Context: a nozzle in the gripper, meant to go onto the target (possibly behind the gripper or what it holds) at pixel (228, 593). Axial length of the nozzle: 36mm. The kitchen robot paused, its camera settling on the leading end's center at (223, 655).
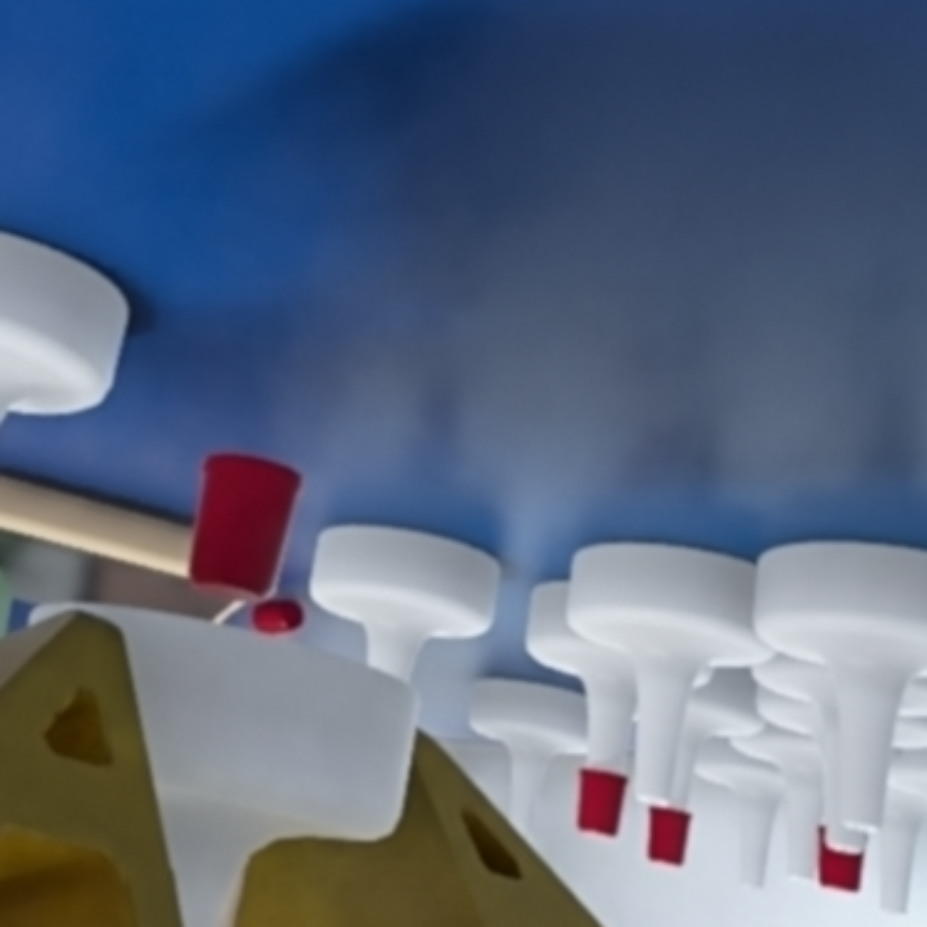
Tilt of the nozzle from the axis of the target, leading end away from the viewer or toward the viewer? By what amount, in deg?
0°
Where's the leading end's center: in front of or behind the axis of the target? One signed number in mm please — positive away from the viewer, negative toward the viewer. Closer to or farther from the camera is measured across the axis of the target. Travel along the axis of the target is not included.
+3.6
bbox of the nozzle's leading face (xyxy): [33, 601, 420, 703]
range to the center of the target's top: 12.3 cm
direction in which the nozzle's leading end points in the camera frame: [0.22, -0.92, 0.32]
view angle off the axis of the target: 80°
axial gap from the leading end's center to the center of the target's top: 4.4 mm
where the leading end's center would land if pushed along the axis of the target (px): (234, 602)
